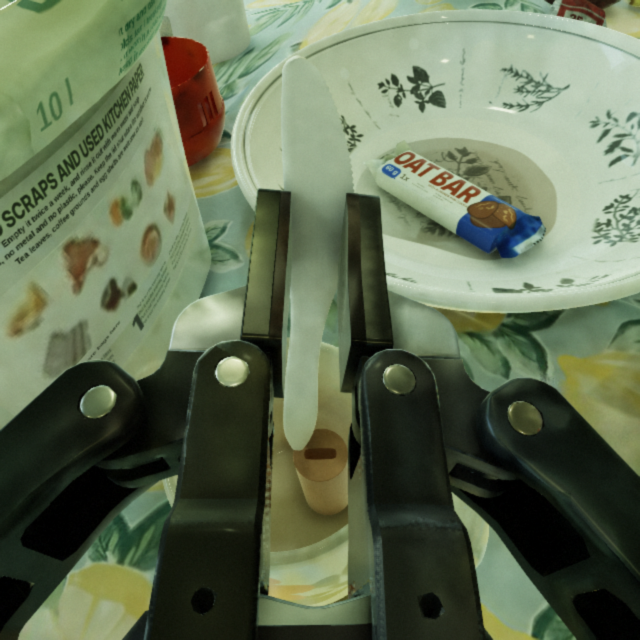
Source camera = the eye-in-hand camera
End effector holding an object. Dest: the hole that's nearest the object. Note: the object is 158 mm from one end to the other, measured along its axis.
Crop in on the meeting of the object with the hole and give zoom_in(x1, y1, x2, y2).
zoom_in(220, 360, 360, 500)
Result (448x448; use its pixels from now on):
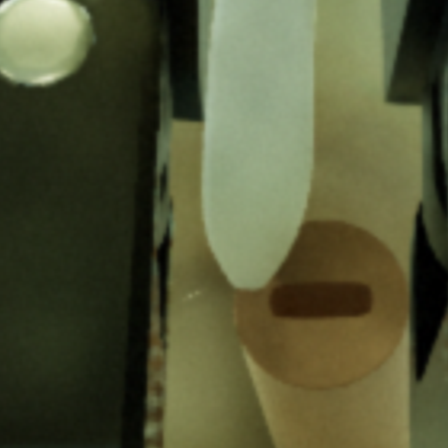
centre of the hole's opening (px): [321, 300]
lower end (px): [248, 284]
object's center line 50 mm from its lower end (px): [261, 94]
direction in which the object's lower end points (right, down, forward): [-0.06, 0.61, 0.79]
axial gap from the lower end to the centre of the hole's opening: 4 mm
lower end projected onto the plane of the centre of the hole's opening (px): [252, 297]
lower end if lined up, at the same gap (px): [318, 287]
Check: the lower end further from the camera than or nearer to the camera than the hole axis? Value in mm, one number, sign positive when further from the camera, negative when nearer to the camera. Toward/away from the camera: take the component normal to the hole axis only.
3
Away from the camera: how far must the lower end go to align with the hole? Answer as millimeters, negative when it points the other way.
-3
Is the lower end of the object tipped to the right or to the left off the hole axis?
left
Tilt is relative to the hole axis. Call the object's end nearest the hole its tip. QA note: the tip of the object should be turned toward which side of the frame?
Right
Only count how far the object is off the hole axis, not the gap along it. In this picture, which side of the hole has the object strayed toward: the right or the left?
It has strayed toward the left.
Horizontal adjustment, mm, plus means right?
9 mm
